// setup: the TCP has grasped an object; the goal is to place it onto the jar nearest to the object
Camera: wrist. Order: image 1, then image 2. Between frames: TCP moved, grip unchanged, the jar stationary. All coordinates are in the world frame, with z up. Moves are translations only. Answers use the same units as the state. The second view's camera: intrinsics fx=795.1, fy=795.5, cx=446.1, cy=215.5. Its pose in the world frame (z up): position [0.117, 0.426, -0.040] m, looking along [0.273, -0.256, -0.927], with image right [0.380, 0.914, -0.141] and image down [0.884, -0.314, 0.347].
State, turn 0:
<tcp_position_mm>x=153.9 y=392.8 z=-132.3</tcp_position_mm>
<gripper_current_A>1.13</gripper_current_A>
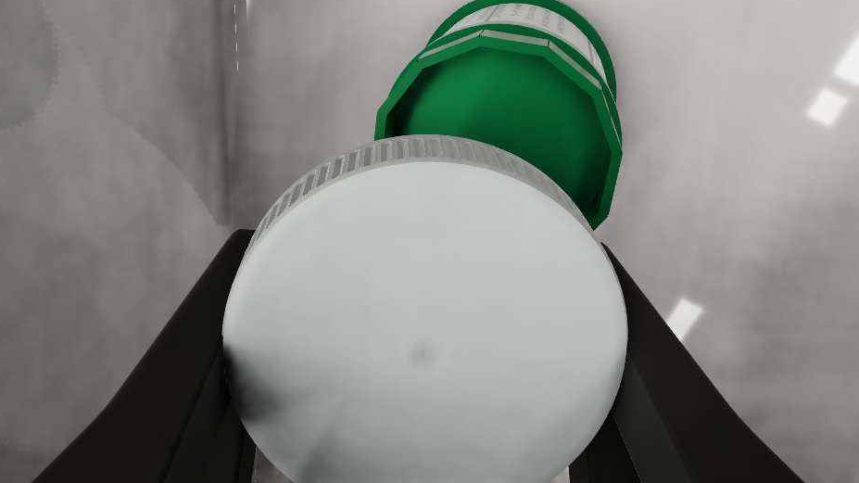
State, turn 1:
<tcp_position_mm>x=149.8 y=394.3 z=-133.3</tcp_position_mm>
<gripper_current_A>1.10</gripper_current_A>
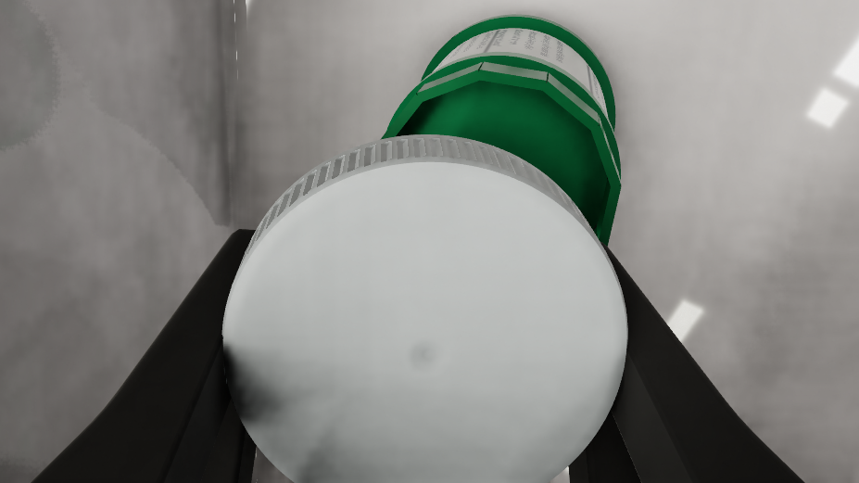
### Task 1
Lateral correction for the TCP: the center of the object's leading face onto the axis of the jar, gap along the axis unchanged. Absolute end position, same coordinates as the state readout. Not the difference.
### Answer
x=147.3 y=400.6 z=-133.3
